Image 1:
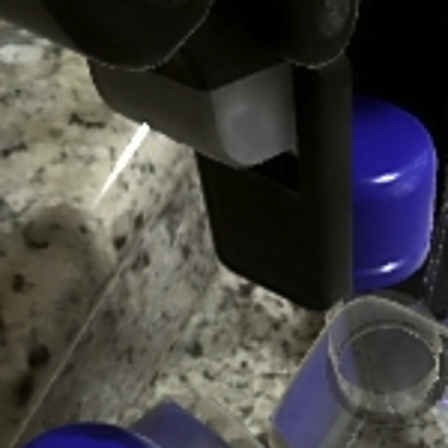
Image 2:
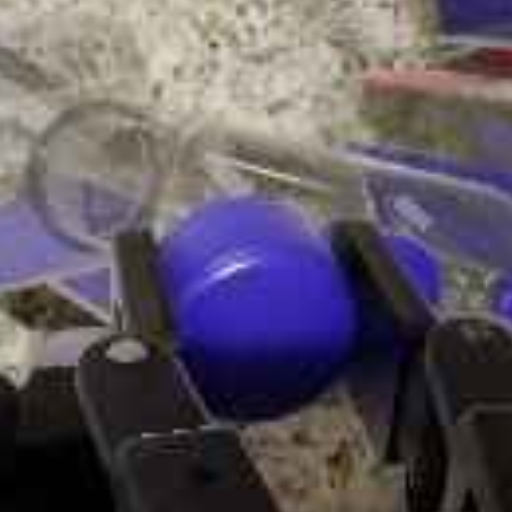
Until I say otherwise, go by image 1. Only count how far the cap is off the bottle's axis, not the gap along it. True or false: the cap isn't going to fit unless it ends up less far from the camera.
True
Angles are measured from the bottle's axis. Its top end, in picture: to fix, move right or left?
left
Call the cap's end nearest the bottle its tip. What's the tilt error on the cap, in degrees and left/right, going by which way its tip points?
6° left
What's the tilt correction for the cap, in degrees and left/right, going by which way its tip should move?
6° right
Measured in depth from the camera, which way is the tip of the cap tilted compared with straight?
Toward the camera
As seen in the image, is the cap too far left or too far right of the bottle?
Too far left
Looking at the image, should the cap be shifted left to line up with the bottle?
No
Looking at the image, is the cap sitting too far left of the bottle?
Yes
